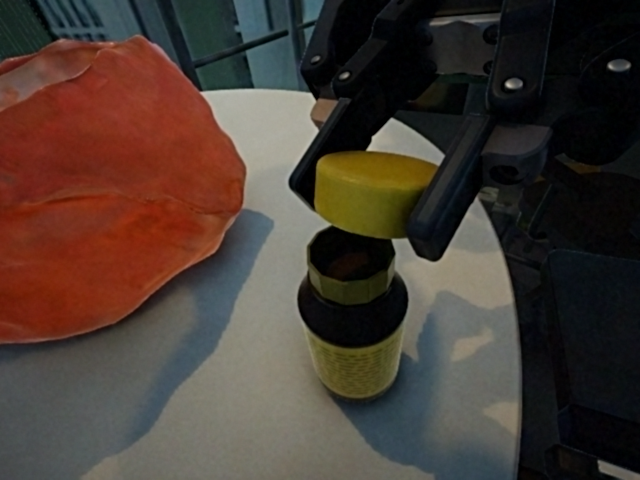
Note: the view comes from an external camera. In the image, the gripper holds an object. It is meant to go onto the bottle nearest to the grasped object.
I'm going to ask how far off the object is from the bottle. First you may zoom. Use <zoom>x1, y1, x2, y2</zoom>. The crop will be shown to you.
<zoom>280, 130, 540, 390</zoom>
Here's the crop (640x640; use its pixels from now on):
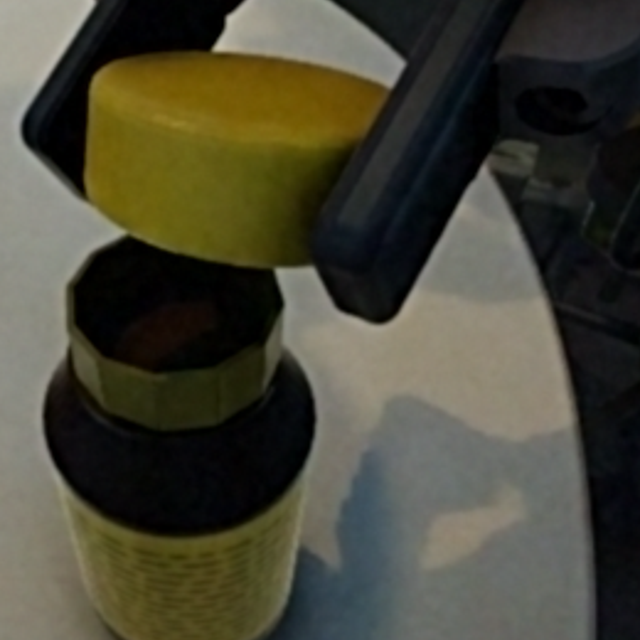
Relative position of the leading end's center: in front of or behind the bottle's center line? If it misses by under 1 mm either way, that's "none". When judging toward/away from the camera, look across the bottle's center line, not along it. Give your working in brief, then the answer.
Leading end at (234, 201), bottle at (171, 293)
Gap along the axis ≈ 21.6 mm
Pushed straight on, it lands at (232, 308)
Its miss has a component of 15.7 px toward the viewer
Scale that way ≈ 4.45 px/mm
Offset = 15.7 / 4.45 = 3.5 mm
Answer: in front
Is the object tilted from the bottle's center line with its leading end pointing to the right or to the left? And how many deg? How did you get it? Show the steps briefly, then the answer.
Leading end at (234, 201)
10 mm back along its center line: (245, 132)
If it were straight, that would be at (235, 141)
The difference has a component of 10.7 px to the right
At about 7.75 px/mm, that's 10.7 / 7.75 = 1.4 mm
Its back end leans asin(1.4 / 10) = 8° that way, so its leading end points to the left
Answer: left, 8°
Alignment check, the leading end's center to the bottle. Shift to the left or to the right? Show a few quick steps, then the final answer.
Leading end at (234, 201), bottle at (171, 293)
Gap along the axis ≈ 21.6 mm
Pushed straight on, it lands at (232, 308)
Its miss has a component of 60.7 px to the right
Scale that way ≈ 6.23 px/mm
Offset = 60.7 / 6.23 = 9.7 mm
Answer: left
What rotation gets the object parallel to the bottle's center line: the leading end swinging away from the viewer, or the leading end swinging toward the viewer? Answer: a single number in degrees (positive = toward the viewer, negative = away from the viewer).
-16
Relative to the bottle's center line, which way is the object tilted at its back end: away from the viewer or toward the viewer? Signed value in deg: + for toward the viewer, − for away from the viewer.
-16
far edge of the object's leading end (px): (223, 152)
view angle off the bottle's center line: 45°
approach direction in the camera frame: [0.11, 0.72, 0.68]
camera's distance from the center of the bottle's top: 12.2 cm
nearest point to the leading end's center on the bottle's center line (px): (164, 188)
